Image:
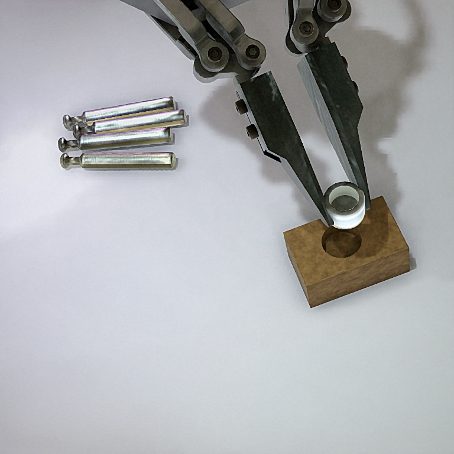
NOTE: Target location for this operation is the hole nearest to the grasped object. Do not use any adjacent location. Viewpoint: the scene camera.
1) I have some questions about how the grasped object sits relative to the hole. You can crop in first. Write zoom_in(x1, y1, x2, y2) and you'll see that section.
zoom_in(300, 170, 420, 290)
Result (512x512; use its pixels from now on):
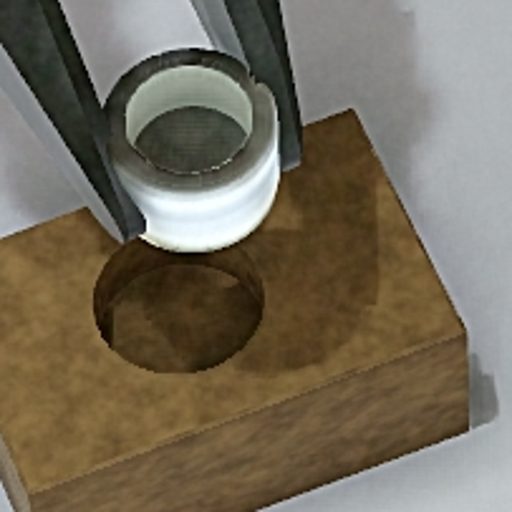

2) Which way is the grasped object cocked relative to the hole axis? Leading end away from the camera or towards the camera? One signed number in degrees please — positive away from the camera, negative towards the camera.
1

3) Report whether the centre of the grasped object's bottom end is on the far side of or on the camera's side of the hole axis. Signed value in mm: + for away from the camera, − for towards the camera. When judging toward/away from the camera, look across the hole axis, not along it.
-4.8

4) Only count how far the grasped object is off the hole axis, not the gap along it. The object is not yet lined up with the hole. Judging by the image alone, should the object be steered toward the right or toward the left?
Toward the left

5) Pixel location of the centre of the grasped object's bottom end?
(194, 189)

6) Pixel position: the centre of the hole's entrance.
(178, 299)

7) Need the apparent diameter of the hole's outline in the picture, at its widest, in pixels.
172 px

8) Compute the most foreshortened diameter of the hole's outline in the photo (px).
147 px

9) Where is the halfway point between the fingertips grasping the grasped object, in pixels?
(218, 219)

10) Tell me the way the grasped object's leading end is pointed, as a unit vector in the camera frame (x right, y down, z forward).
[0.15, 0.51, 0.85]

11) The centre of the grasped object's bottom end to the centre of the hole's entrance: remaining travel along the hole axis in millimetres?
26.7 mm

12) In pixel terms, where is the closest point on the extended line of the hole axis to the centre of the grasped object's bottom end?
(158, 147)

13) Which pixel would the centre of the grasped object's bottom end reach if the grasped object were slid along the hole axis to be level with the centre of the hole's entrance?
(212, 340)
